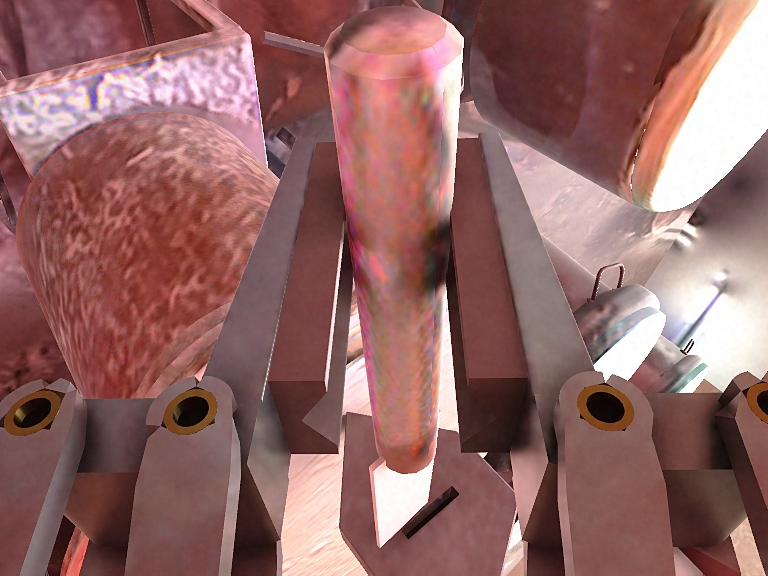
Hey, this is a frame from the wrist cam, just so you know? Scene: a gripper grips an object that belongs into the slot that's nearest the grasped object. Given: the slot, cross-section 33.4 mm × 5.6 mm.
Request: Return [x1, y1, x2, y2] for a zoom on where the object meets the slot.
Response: [290, 376, 490, 576]
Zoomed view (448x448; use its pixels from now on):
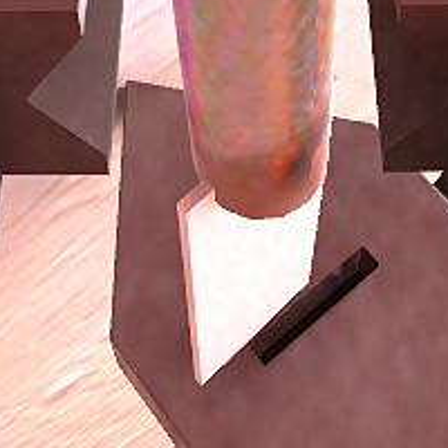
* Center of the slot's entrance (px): x=315, y=303
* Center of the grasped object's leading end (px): x=253, y=328
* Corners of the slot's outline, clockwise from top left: x=247, y=344, x=363, y=245, x=380, y=264, x=264, y=366
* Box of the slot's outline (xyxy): [247, 245, 380, 366]
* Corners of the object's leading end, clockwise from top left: x=194, y=378, x=302, y=274, x=309, y=281, x=201, y=386
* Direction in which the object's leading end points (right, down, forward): [0.03, 0.63, 0.78]
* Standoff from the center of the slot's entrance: 13.5 mm

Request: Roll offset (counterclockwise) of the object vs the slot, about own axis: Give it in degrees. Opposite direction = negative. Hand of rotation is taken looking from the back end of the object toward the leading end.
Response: 3

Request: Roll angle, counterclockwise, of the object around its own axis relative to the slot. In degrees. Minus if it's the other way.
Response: 3

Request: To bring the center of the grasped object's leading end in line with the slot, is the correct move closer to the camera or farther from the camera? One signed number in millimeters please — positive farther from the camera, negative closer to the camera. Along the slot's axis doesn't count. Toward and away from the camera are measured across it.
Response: 10.2

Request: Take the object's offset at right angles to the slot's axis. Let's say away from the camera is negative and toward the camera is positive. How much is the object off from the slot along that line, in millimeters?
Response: +10.2 mm

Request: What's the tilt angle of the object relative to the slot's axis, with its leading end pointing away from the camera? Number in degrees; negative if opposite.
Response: 1
